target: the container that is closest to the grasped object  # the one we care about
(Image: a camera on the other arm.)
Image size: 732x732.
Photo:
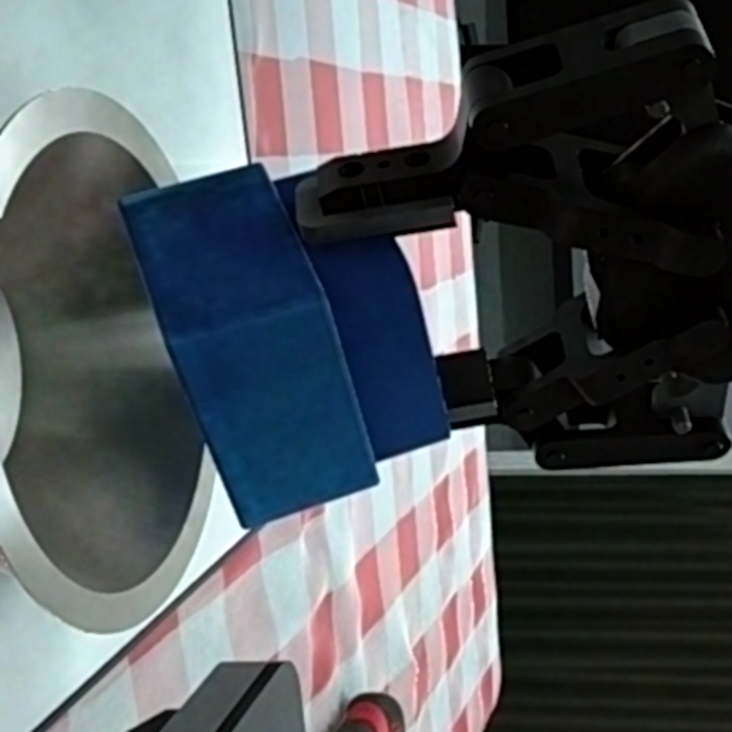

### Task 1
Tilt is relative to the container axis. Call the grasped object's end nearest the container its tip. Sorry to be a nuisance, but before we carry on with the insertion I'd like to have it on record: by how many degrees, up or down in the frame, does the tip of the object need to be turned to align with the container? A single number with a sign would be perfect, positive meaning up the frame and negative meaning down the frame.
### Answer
+18°
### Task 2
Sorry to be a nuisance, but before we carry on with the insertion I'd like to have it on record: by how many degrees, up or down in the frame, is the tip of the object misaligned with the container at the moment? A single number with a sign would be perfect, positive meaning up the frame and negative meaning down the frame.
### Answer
-18°
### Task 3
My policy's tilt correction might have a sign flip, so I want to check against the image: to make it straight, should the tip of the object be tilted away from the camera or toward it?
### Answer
The tip should be tilted away from the camera.
